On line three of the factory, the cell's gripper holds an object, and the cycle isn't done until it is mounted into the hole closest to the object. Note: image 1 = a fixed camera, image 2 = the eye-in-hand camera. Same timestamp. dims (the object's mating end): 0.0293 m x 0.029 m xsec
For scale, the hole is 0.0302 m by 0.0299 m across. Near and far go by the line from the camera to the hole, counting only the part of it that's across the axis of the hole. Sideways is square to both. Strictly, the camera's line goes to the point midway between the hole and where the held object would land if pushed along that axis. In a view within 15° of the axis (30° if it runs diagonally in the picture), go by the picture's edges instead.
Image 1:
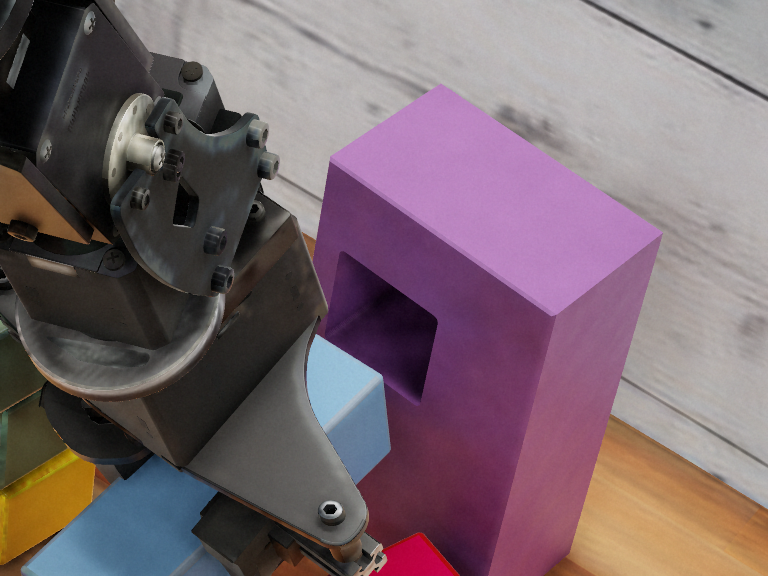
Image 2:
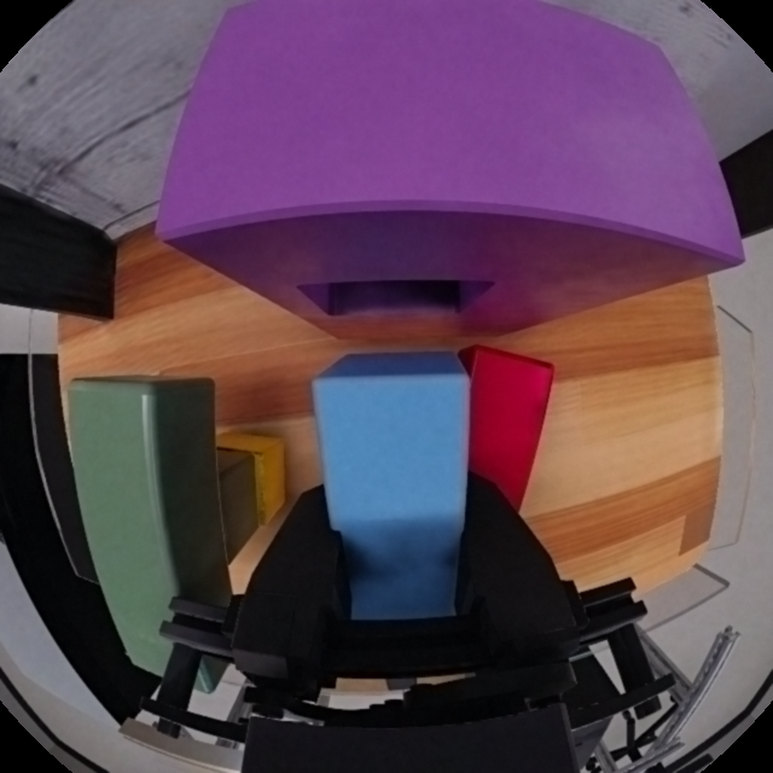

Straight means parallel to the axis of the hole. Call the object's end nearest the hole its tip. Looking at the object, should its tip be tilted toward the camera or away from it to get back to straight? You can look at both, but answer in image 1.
away
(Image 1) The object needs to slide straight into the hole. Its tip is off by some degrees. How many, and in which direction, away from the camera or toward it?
9 degrees, toward the camera.
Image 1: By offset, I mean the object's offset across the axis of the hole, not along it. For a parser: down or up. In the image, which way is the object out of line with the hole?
down
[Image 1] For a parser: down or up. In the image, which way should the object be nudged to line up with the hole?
up
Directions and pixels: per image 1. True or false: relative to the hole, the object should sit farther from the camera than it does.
False
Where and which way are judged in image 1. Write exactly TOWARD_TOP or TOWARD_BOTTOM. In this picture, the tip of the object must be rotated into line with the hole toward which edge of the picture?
TOWARD_BOTTOM
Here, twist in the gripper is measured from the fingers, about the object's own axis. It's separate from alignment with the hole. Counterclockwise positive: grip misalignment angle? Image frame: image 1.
+6°
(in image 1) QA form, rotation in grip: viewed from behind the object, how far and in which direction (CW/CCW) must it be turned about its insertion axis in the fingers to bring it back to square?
6° CW
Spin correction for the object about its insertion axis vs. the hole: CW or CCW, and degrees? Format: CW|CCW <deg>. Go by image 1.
CW 6
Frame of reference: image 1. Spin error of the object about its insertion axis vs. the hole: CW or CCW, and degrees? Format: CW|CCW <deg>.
CCW 6
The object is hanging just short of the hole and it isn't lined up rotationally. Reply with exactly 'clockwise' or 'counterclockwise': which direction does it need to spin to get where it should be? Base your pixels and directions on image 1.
clockwise
